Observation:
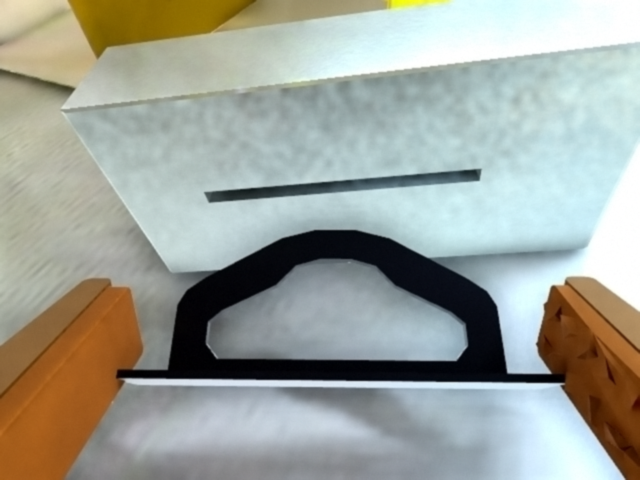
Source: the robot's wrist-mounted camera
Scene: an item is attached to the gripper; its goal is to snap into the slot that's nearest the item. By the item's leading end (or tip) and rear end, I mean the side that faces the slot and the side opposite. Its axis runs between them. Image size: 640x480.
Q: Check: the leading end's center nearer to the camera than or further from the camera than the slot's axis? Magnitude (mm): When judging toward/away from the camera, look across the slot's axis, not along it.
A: 0 mm
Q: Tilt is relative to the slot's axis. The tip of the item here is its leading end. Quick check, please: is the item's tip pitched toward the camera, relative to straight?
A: Yes
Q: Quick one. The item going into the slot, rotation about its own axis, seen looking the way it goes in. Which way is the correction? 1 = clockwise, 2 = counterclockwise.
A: 2
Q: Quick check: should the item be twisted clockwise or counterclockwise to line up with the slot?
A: counterclockwise
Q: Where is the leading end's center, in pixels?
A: (335, 231)
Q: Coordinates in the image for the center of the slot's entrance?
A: (337, 186)
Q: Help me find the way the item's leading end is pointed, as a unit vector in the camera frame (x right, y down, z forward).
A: [0.01, -0.92, 0.40]
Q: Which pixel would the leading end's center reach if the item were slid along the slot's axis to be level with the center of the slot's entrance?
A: (336, 186)
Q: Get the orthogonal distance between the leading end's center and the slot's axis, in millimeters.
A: 0 mm
